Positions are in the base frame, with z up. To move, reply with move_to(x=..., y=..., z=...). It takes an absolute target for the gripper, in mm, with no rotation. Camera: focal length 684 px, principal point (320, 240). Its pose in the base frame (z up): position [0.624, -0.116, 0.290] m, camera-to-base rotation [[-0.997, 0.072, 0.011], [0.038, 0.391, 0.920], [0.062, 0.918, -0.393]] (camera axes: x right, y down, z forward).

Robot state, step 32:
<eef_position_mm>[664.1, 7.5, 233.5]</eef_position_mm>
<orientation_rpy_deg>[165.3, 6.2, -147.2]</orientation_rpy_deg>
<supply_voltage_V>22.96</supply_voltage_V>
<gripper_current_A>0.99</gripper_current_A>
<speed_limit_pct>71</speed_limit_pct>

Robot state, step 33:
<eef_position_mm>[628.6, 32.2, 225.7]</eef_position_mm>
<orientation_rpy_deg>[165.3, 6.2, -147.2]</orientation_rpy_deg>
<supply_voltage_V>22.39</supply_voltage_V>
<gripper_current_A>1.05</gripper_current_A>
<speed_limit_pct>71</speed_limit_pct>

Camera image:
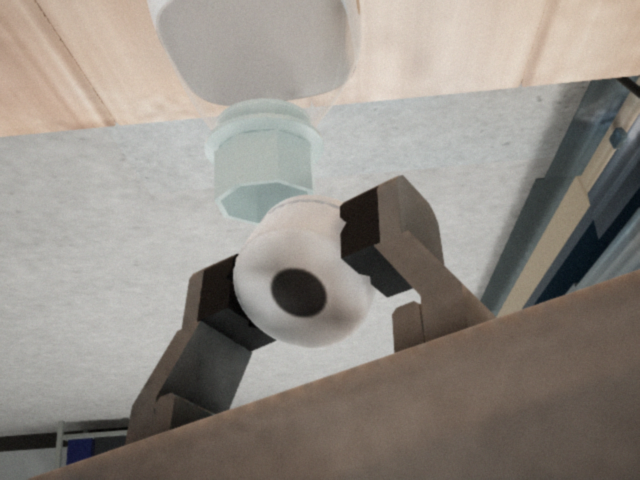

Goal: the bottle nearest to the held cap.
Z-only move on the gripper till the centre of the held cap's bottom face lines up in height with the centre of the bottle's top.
move_to(x=628.6, y=32.2, z=210.3)
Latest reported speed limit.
71%
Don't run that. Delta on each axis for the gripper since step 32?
[-35.5, 24.7, -7.8]
